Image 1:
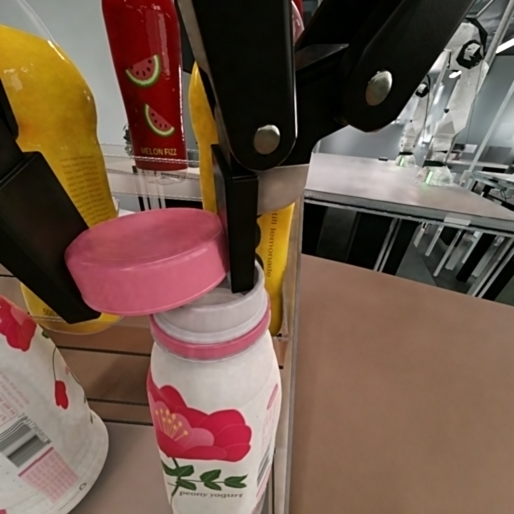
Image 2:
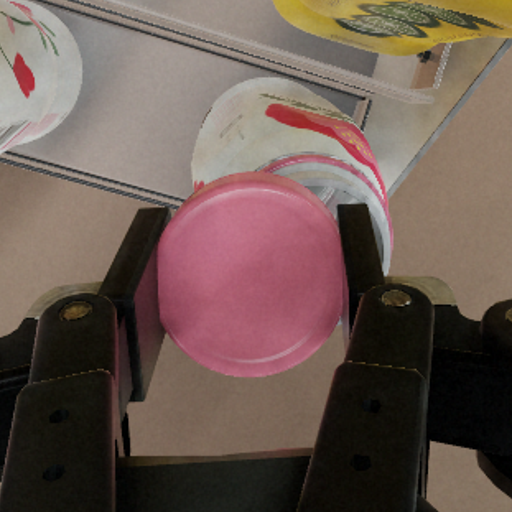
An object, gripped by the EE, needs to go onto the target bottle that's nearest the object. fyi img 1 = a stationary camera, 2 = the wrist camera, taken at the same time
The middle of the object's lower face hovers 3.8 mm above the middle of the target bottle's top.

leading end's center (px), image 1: (163, 266)
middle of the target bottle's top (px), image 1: (211, 272)
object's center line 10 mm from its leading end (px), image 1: (154, 236)
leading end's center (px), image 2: (253, 264)
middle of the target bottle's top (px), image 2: (315, 254)
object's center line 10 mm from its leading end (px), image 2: (250, 278)
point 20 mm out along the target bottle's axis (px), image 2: (328, 282)
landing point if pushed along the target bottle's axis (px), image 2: (252, 259)
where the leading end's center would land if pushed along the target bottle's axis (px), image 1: (165, 277)
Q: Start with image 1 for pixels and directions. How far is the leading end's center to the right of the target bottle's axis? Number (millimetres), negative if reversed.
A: -14.0
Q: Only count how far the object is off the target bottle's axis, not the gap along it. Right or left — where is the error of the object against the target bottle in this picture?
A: Left
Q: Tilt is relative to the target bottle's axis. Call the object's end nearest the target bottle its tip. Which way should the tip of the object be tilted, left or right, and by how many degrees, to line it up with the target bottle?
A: Left, 5 degrees
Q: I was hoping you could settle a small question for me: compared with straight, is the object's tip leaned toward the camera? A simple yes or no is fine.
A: Yes
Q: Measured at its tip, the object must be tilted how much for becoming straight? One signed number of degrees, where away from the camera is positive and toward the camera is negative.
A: +2°
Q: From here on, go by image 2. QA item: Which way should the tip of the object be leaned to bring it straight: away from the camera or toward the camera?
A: The tip should be leaned 3° toward the camera.
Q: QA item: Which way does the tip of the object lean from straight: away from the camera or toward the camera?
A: The tip leans 3° away from the camera.
